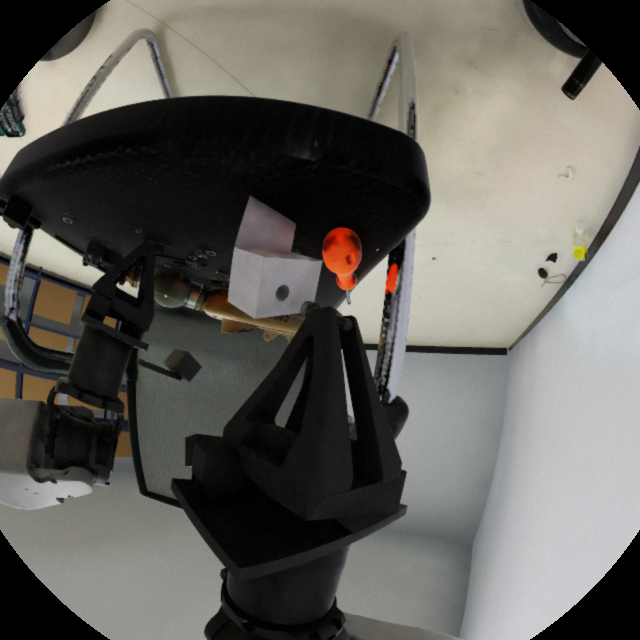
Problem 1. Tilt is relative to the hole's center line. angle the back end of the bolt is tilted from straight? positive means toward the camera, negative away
+10.6°
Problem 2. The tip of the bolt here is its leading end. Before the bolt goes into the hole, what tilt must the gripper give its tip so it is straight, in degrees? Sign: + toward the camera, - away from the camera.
+10.6°
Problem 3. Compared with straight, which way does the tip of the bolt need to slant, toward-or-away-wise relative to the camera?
Toward the camera
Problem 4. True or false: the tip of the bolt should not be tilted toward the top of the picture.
False
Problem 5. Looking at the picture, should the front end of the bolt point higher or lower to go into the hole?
higher
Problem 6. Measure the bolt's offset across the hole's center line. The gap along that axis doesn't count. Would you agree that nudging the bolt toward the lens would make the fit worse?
No
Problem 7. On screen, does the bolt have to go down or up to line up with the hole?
Up
